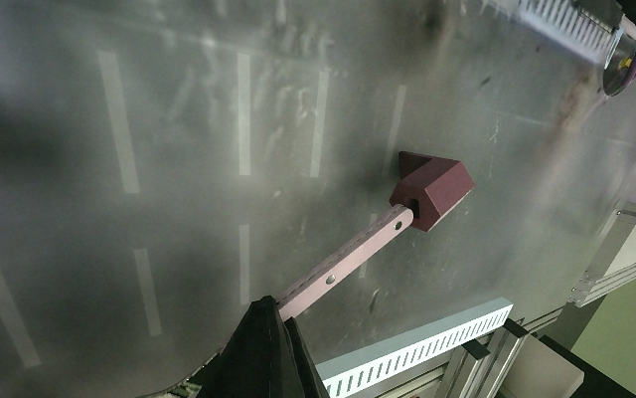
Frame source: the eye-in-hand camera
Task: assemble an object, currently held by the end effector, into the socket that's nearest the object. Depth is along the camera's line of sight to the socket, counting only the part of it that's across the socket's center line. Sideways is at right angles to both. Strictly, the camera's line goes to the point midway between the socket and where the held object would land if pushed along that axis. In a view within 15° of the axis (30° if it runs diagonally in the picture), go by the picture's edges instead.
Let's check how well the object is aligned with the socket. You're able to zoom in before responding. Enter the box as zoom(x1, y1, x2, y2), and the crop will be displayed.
zoom(360, 160, 460, 260)
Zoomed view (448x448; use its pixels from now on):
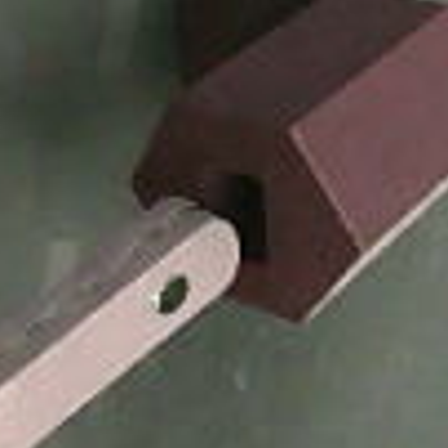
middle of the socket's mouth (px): (233, 214)
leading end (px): (216, 226)
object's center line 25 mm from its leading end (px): (64, 348)
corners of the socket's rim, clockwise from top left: (198, 162), (262, 179), (268, 266), (206, 246)
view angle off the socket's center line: 47°
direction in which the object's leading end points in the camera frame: [0.80, -0.57, 0.17]
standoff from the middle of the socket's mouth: 0.35 cm
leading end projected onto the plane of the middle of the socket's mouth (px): (232, 213)
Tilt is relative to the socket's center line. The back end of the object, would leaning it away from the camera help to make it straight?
No
